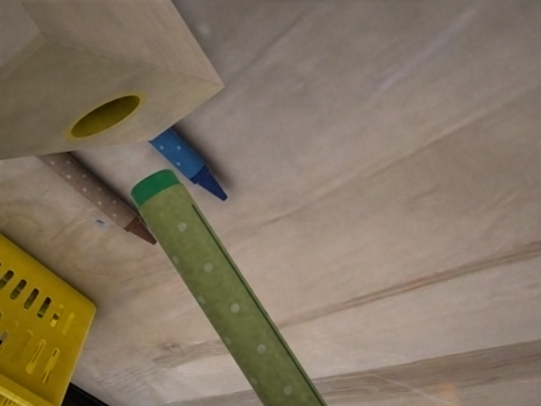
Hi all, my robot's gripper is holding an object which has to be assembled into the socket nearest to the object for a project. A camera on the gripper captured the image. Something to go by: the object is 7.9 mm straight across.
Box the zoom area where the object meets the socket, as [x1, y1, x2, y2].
[10, 50, 300, 340]
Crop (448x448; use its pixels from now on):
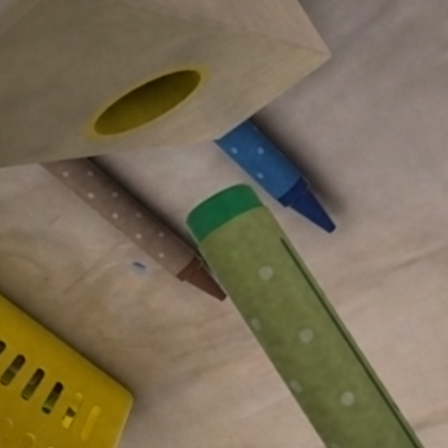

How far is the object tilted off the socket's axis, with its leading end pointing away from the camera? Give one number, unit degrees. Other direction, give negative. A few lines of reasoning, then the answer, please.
If it were straight, the object would be seen about 84° from end-on
It's seen about 76° from end-on
Its tail end leans 84 - 76 = 8° nearer to the camera, so its leading end points further from the camera
Answer: 8

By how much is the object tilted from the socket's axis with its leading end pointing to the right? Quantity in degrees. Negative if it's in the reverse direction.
1
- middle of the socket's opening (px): [149, 103]
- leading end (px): [217, 202]
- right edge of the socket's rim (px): [201, 74]
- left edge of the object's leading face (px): [183, 222]
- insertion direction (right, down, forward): [-0.54, -0.84, -0.10]
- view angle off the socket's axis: 73 deg
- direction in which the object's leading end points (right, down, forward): [-0.55, -0.84, 0.02]
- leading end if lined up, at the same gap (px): [215, 199]
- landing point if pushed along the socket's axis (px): [155, 111]
